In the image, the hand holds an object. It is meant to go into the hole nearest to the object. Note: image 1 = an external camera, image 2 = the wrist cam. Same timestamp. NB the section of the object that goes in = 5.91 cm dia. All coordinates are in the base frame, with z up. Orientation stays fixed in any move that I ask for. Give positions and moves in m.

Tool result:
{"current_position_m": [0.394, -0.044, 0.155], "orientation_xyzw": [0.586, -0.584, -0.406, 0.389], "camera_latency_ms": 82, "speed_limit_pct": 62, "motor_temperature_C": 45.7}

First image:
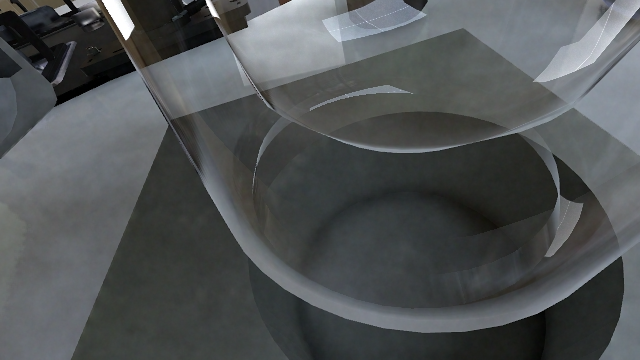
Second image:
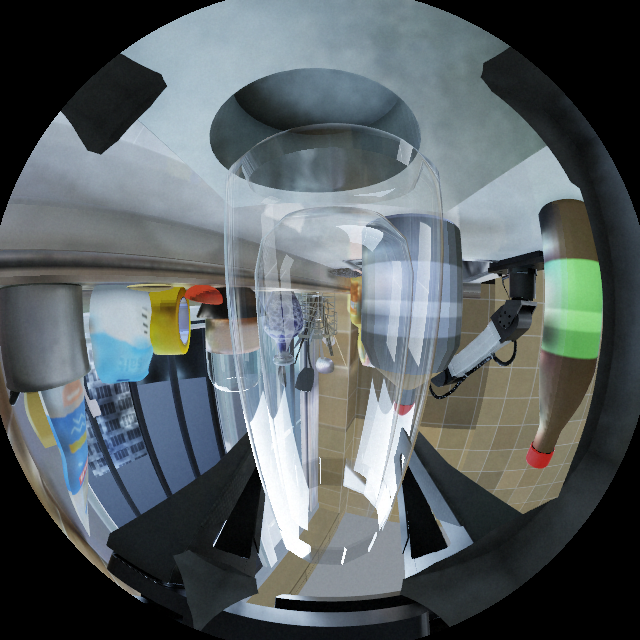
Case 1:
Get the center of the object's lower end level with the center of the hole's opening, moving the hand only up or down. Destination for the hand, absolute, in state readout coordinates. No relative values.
[0.394, -0.044, 0.147]
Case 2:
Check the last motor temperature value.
45.7 C
